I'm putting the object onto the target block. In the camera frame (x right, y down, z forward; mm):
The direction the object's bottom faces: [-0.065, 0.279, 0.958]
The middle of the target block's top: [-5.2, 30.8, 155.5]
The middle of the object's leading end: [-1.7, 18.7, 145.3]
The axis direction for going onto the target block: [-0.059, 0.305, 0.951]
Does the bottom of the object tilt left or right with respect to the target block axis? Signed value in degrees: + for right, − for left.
0

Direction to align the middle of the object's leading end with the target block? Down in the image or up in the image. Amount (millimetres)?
8.4 mm down

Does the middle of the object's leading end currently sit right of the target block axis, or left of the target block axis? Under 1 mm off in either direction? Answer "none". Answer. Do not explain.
Right

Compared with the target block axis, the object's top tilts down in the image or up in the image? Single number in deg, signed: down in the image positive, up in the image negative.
2
